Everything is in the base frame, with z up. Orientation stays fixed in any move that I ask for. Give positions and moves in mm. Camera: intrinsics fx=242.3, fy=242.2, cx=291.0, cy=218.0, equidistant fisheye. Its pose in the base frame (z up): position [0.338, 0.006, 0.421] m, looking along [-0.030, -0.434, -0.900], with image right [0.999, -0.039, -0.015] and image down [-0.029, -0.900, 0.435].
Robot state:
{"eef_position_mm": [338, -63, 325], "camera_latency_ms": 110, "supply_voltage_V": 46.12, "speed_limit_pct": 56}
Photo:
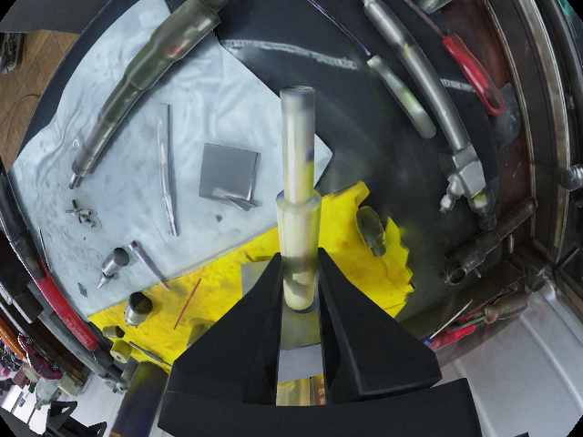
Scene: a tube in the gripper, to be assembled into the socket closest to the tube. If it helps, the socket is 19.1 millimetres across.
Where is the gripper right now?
[338, -63, 325]

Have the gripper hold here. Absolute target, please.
[338, -63, 325]

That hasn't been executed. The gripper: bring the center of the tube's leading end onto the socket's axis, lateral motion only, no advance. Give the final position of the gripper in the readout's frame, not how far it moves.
[340, -63, 325]

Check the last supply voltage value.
46.12 V
